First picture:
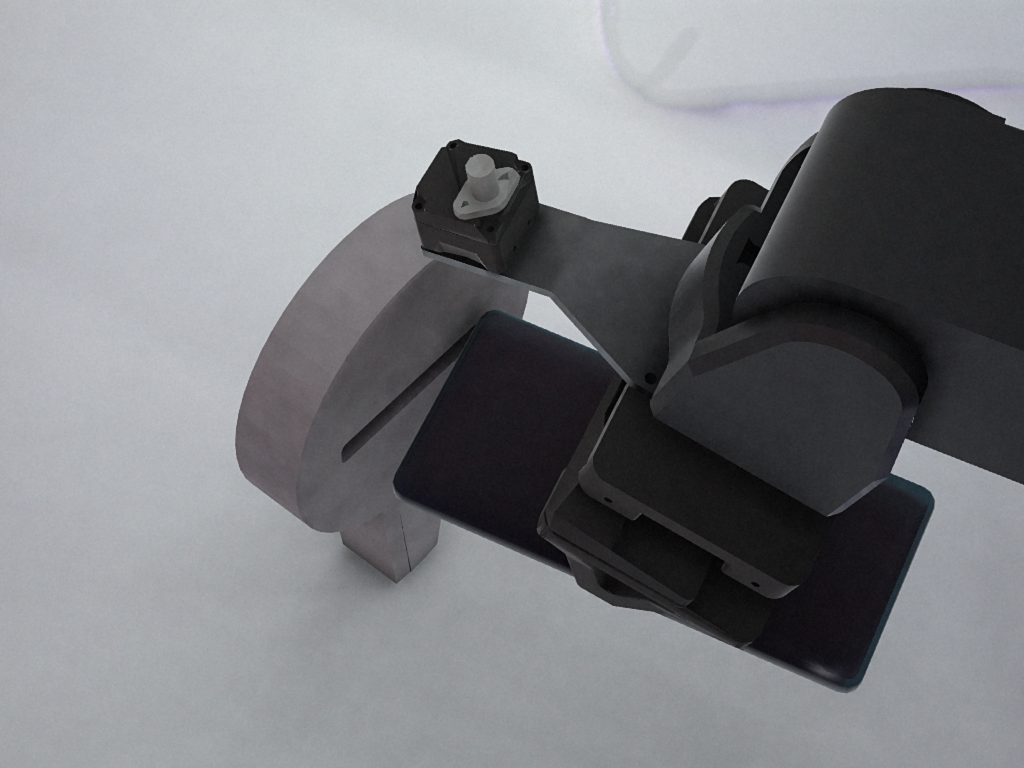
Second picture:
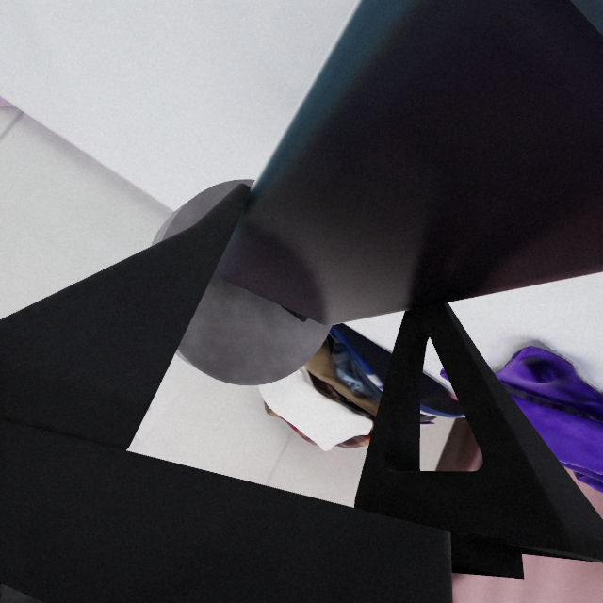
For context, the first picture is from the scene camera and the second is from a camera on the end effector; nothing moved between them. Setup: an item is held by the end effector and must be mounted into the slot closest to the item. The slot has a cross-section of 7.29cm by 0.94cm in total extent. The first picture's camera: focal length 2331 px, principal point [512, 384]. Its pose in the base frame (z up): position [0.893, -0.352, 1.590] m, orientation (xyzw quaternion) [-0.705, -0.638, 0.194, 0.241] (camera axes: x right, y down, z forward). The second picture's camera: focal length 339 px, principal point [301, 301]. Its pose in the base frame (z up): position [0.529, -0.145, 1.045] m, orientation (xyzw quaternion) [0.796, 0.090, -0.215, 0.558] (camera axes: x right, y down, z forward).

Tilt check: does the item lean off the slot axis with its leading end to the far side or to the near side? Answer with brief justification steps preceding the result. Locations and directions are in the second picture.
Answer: Leading end at [272, 294]
50 mm back along its center line: [312, 272]
If it were straight, that would be at [333, 295]
The difference has a component of 18.4 px to the near side
At about 1.95 px/mm, that's 18.4 / 1.95 = 9.4 mm
Its rear end leans asin(9.4 / 50) = 11° that way, so its leading end points to the far side
So: Far side
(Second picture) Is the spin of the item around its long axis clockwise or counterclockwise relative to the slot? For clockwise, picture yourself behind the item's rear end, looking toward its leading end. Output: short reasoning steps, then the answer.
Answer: Across its leading end, its midline runs from [211, 266] to [326, 319]
Matched to the slot, that would run from [215, 259] to [323, 325]
So it's rolled about 7° counterclockwise
So: Counterclockwise
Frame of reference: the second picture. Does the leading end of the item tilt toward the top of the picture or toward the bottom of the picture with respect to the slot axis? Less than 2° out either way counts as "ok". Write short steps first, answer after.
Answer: Leading end at [272, 294]
50 mm back along its center line: [312, 272]
If it were straight, that would be at [333, 295]
The difference has a component of 23.2 px toward the top of the picture
At about 2.49 px/mm, that's 23.2 / 2.49 = 9.3 mm
Its rear end leans asin(9.3 / 50) = 11° that way, so its leading end points toward the bottom of the picture
So: Down
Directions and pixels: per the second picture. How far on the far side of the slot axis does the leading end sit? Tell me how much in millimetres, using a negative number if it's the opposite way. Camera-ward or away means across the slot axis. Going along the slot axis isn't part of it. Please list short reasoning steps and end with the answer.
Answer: The second picture: leading end at [272, 294], slot at [263, 283]
The first picture: leading end at [437, 398], slot at [418, 385]
Let g be the gap along the axis, d the offset away from the second picture's camera, and s the offset downward in the second picture
s ≈ 5.8 mm
In the second picture it looks 4.3 mm out along the axis: 0.48 g + 0.88 d - 0.03 s = 4.3
In the first picture it looks 7.2 mm out along the axis: 0.92 g + 0.03 d - 0.38 s = 7.2
Solving: g = 10.2 mm, d = -0.5 mm
So: -0.5
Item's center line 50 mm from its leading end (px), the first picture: [583, 460]
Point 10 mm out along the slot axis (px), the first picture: [442, 402]
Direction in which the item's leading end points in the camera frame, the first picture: [-0.91, -0.38, 0.18]
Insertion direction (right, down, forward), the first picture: [-0.77, -0.53, 0.35]
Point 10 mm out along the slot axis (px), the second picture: [272, 283]
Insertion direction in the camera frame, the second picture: [-0.57, -0.03, 0.82]
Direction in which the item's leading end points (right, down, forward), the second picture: [-0.40, 0.16, 0.91]
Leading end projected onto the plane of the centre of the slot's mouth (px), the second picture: [263, 294]
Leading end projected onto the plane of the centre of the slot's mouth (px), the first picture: [413, 381]
